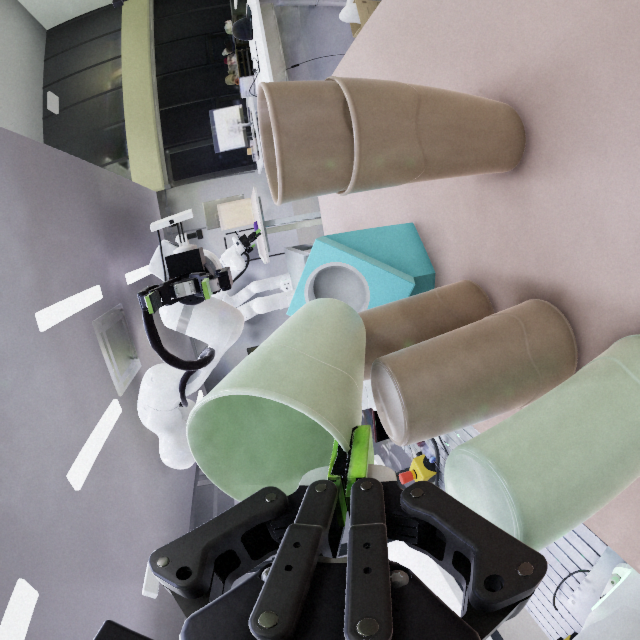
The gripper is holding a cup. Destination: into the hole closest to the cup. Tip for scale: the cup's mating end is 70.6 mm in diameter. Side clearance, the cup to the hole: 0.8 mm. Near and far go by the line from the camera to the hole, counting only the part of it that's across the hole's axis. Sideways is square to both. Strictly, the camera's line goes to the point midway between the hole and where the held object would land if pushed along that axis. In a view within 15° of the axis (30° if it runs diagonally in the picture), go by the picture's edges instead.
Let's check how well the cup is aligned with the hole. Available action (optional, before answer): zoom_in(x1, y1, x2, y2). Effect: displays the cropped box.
zoom_in(200, 250, 530, 580)
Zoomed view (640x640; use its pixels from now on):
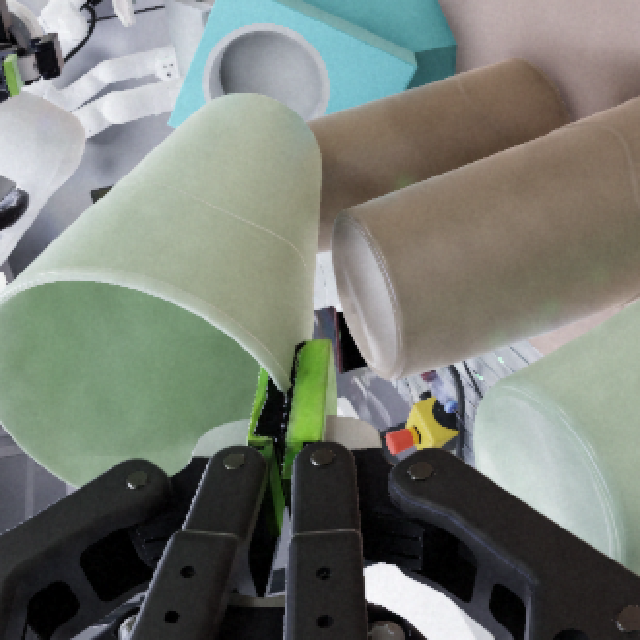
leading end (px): (249, 160)
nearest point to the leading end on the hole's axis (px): (222, 152)
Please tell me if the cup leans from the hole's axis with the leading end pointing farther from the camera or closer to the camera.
closer
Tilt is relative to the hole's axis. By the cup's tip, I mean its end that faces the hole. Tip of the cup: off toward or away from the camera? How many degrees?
Toward, 2.4°
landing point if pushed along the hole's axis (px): (284, 92)
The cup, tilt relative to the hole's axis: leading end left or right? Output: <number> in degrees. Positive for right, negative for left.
-1.3
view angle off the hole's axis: 17.9°
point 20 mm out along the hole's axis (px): (259, 95)
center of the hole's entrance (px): (265, 87)
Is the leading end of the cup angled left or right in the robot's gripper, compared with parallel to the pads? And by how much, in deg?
4.1° right
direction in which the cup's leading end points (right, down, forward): [0.21, -0.37, 0.90]
